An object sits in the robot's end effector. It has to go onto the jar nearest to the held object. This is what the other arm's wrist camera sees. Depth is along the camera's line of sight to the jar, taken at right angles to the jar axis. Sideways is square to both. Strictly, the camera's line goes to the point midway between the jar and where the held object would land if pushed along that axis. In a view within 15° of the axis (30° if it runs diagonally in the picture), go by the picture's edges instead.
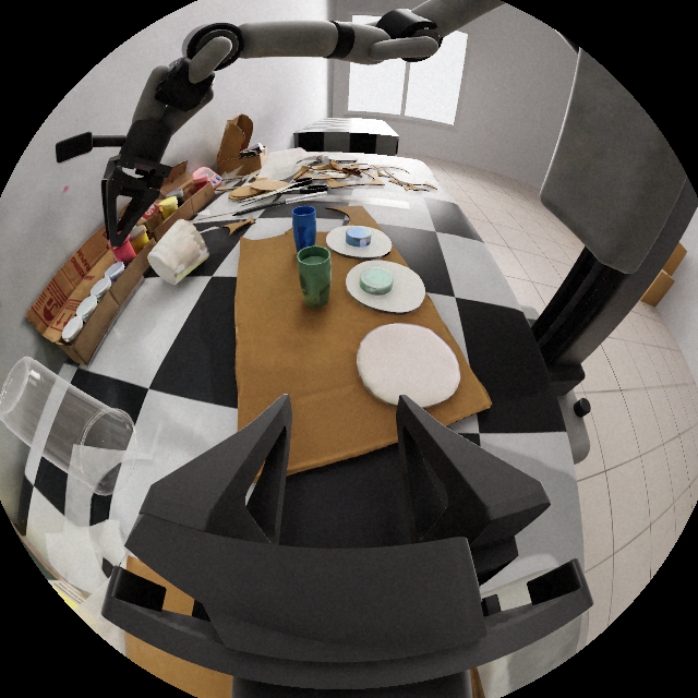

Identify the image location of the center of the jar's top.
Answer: (119, 244)

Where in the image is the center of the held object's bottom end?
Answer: (120, 242)

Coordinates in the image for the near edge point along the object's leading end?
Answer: (121, 245)

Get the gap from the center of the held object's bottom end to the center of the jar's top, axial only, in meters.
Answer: 0.002

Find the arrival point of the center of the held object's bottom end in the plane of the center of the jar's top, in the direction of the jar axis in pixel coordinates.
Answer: (120, 243)

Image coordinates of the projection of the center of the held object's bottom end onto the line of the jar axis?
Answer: (119, 243)

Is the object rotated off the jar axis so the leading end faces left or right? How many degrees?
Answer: 1 degree right

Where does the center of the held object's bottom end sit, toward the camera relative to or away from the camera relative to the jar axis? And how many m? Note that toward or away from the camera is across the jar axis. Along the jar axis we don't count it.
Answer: Unclear from this view: somewhere between 0.012 m toward and 0.008 m away. I'd look again from closer, or from another side.
